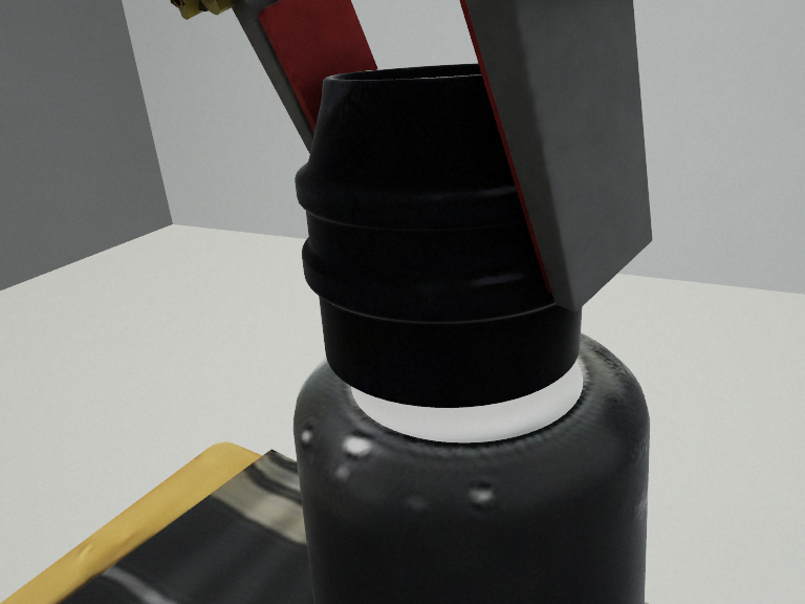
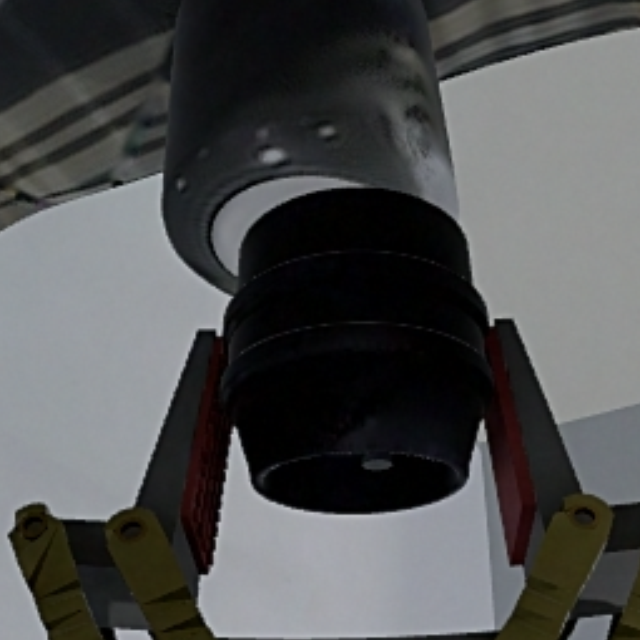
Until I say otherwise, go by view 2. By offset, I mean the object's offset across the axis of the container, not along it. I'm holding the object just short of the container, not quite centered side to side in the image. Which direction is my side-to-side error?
Rightward.
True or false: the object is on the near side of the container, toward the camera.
False
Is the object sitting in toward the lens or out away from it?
out
